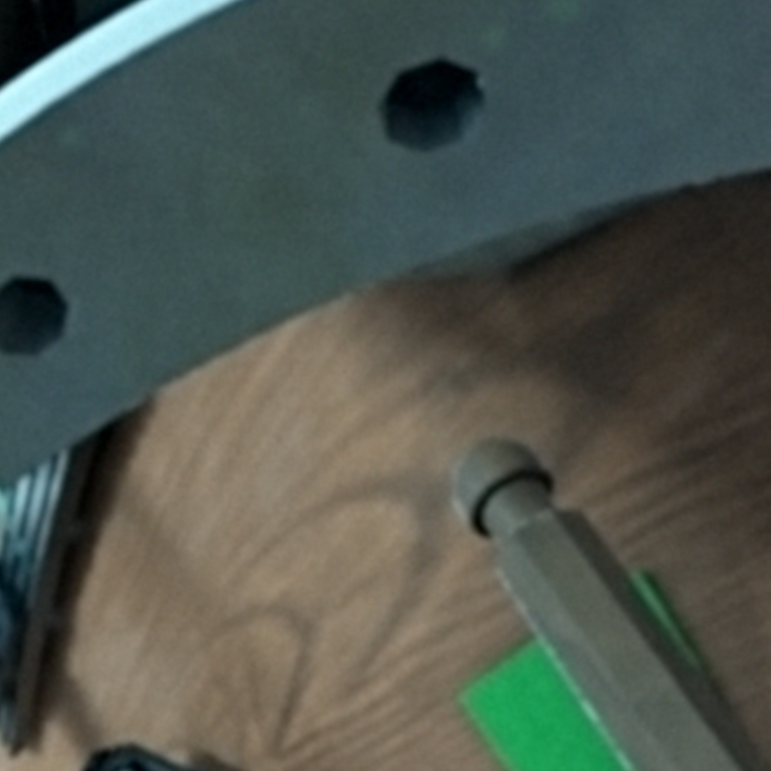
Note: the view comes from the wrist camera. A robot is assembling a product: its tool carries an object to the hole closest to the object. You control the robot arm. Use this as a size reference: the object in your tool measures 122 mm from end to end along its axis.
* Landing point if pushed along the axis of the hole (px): [424, 149]
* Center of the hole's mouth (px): [432, 106]
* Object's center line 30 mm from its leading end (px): [667, 725]
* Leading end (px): [483, 461]

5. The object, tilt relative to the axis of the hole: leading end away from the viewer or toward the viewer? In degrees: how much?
Toward, 2 deg

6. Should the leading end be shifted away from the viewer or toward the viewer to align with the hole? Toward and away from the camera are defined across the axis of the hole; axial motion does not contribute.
Toward

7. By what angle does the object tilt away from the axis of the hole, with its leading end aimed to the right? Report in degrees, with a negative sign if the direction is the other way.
-15

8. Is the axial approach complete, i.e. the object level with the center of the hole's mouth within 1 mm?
No
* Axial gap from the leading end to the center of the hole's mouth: 66 mm
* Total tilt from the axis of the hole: 15 deg
